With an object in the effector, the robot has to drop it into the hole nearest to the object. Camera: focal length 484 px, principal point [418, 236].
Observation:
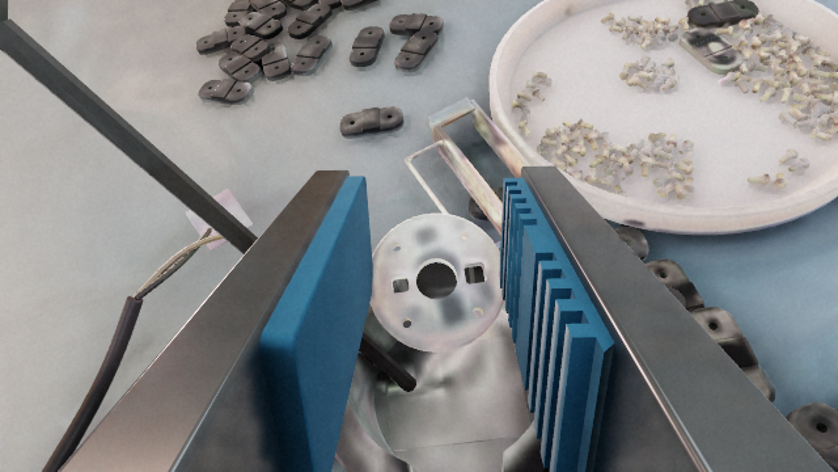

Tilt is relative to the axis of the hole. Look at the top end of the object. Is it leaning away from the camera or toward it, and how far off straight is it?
Toward the camera, 17 degrees
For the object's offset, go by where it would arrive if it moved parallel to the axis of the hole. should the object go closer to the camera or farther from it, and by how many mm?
closer to the camera, 12.0 mm
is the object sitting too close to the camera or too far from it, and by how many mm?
too far from the camera, 12.0 mm
